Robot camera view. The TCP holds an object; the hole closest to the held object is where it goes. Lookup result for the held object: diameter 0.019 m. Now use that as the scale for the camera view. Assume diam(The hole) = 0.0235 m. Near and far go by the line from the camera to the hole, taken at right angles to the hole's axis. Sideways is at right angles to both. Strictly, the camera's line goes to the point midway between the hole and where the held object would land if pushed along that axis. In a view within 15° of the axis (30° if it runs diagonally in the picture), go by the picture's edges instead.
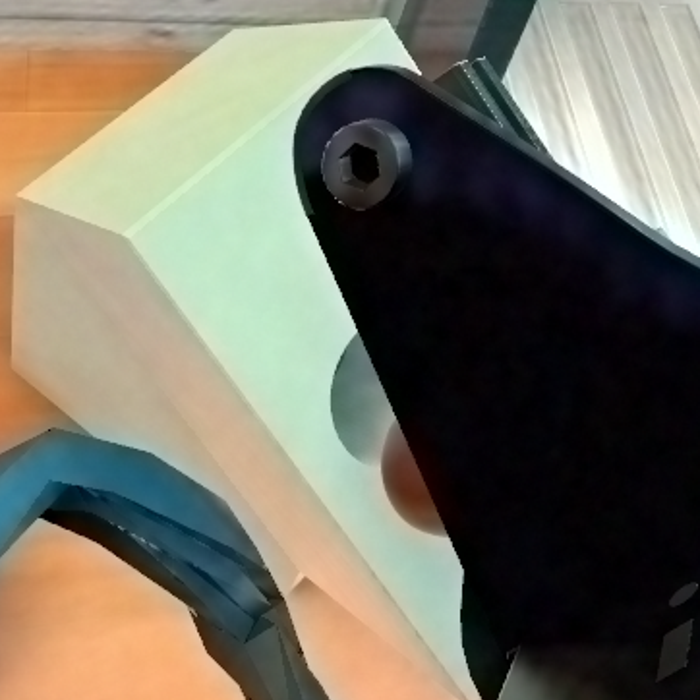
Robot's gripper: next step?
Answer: Swing the object's back end 22.8° down in the image and 5.9° closer to the camera, pivoting on its leading end. Move the object 8.6 mm up in the image. Then slide it straight in.
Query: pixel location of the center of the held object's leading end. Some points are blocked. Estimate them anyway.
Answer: (417, 466)
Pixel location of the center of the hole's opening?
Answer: (399, 388)
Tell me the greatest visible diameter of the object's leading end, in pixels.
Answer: 127
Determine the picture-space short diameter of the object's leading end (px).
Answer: 83
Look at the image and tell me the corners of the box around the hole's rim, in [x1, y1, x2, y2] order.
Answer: [330, 308, 464, 469]
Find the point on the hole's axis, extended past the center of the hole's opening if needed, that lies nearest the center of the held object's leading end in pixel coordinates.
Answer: (445, 408)
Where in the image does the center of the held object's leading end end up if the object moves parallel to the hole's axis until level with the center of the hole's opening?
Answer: (372, 442)
